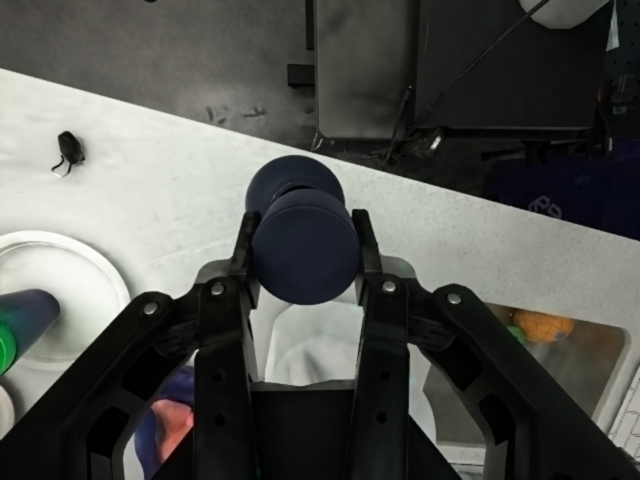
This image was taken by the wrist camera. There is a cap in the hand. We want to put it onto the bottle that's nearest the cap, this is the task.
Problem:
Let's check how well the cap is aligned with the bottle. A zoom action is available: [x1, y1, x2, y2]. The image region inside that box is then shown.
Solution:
[220, 160, 380, 320]
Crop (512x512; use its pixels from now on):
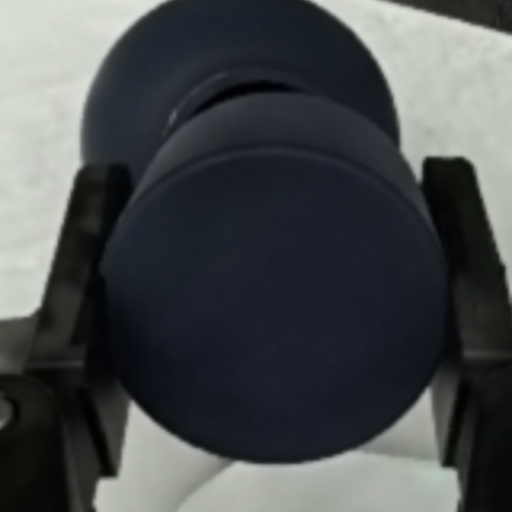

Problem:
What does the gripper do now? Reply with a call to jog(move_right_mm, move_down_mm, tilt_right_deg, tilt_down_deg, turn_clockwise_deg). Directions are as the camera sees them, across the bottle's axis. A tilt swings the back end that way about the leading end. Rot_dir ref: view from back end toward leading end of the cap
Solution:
jog(0.3, -5.1, 8, -10, 0)

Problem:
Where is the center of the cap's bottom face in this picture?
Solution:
(281, 233)

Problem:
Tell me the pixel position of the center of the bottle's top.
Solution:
(263, 174)

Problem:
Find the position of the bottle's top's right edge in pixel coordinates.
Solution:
(365, 172)

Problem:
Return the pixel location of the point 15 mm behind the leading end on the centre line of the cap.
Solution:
(278, 274)

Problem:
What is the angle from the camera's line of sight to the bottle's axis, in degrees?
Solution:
9

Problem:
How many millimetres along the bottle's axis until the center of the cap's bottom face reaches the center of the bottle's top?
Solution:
Can't tell exactly from nearly end-on: probably 28 to 45 mm. A look from the side would help.

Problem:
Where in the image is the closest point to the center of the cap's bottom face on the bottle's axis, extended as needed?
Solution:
(283, 199)

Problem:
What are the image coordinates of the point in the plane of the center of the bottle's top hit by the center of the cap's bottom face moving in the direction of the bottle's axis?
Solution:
(261, 202)

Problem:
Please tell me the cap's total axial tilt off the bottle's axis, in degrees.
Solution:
13
